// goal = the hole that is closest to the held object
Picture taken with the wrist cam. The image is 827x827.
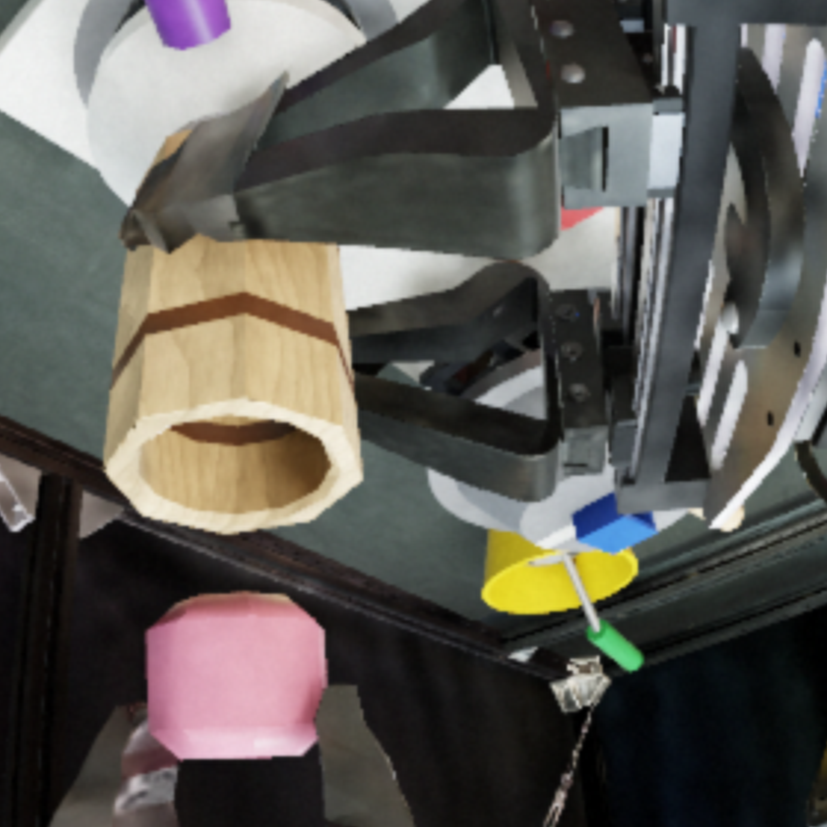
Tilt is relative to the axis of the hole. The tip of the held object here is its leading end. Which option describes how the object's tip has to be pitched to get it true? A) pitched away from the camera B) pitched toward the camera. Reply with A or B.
A
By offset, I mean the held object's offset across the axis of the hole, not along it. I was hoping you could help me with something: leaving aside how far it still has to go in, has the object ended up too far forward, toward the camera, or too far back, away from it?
back
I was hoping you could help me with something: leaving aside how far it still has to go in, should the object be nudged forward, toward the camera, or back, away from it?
forward
